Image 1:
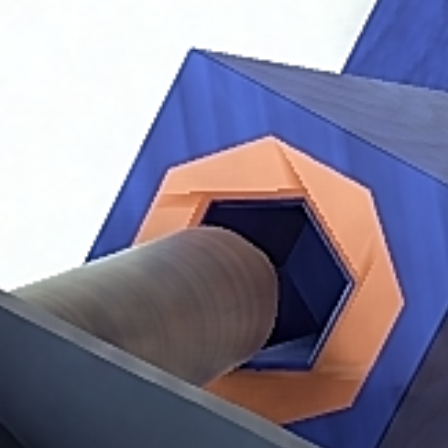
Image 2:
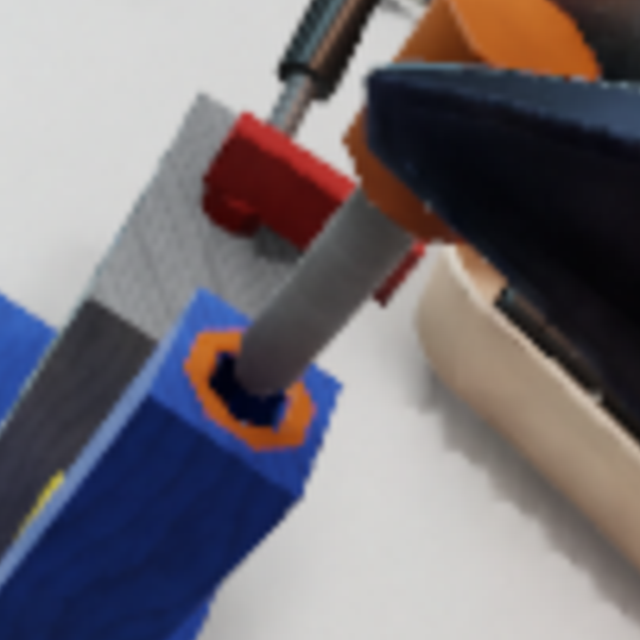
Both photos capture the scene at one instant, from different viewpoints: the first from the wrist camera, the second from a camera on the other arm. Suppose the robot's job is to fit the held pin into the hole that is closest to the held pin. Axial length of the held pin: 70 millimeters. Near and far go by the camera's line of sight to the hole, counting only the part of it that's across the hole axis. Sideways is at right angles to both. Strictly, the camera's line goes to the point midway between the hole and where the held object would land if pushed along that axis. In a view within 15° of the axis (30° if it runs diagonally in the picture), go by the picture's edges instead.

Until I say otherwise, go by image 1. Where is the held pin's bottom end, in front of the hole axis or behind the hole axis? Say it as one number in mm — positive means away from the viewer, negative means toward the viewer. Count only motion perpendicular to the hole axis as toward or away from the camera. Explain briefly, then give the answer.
Image 1: leading end at (236, 285), hole at (258, 283)
Image 2: leading end at (253, 376), hole at (250, 387)
Let g be the gap along the axis, d the offset away from image 1's camera, and s the offset downward in image 1
s ≈ -0.2 mm
In image 1 it looks 1.5 mm out along the axis: 0.33 g + 0.94 d = 1.5
In image 2 it looks 1.4 mm out along the axis: 0.77 g - 0.49 d - 0.41 s = 1.4
Solving: g = 2.2 mm, d = 0.8 mm
So: 0.8
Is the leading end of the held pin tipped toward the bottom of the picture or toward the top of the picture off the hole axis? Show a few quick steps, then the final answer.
Leading end at (236, 285)
20 mm back along its center line: (112, 341)
If it were straight, that would be at (124, 306)
The difference has a component of 32.6 px toward the bottom of the picture
At about 16.65 px/mm, that's 32.6 / 16.65 = 2.0 mm
Its tail end leans asin(2.0 / 20) = 6° that way, so its leading end points toward the top of the picture
So: Up
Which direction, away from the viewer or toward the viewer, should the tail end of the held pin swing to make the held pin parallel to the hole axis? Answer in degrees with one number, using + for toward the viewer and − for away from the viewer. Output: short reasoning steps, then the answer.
If it were straight, the held pin would be seen about 20° from end-on
It's seen about 24° from end-on
Its tail end leans 24 - 20 = 4° away from the viewer, so its leading end points toward the viewer
So: 4
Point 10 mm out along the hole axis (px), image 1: (208, 293)
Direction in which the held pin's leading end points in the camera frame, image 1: [0.42, -0.03, 0.91]
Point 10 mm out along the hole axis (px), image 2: (285, 343)
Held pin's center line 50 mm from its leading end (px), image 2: (439, 146)
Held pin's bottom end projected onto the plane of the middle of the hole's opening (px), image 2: (245, 386)
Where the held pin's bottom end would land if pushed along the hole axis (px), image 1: (247, 283)
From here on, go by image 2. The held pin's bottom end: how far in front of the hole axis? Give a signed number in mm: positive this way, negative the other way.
0.5
